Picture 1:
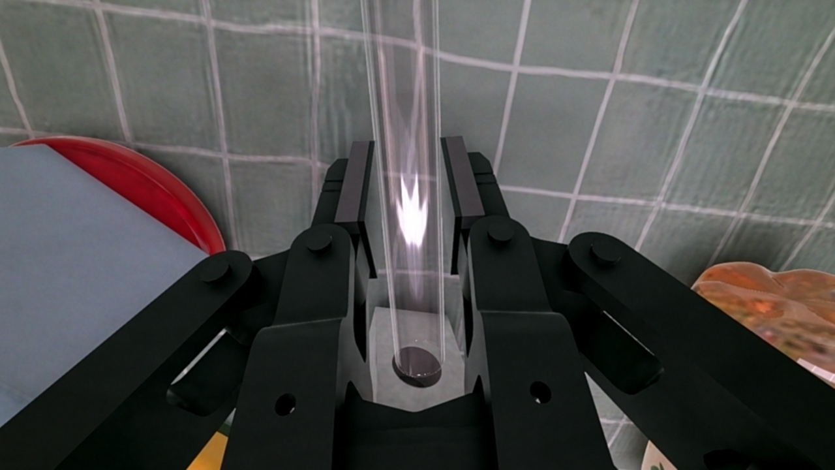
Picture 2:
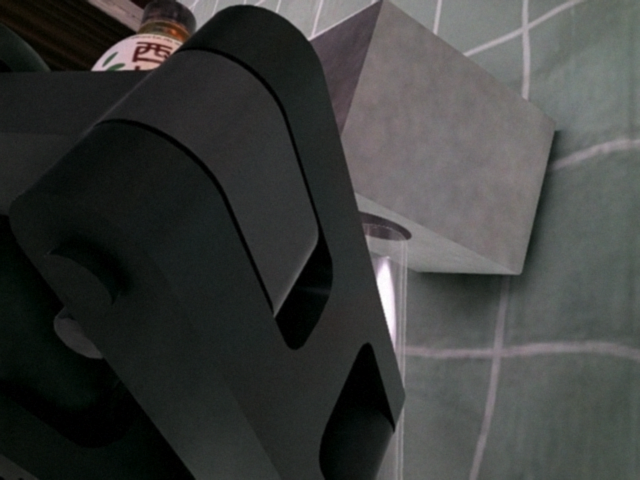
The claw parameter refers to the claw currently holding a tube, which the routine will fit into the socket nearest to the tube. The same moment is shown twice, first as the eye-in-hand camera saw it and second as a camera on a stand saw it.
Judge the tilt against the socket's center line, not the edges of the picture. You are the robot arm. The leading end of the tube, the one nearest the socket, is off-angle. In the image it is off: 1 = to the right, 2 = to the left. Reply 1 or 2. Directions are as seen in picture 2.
2

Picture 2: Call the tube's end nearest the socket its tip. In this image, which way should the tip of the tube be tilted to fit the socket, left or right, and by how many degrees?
Right, 12 degrees

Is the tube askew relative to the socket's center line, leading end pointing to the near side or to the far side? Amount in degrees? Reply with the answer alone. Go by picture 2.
far side, 12°

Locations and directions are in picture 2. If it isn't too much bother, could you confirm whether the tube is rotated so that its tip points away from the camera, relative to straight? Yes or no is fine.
Yes
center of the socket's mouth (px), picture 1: [417, 365]
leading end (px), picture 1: [420, 357]
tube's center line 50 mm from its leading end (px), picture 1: [413, 244]
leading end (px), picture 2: [365, 241]
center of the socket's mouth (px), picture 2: [369, 225]
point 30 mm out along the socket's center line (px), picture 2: [333, 347]
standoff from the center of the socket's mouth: 3.9 mm
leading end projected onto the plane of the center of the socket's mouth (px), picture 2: [369, 226]
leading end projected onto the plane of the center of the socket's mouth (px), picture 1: [417, 364]

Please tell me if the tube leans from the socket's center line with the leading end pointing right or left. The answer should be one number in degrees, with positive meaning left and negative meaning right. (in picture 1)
-17

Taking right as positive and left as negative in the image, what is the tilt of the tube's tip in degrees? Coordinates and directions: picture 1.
17°

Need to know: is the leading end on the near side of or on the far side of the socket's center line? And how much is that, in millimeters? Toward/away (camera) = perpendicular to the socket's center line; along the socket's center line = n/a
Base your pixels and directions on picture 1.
far side, 0.5 mm

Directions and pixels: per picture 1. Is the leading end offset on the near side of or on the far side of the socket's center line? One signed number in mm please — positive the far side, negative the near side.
0.5
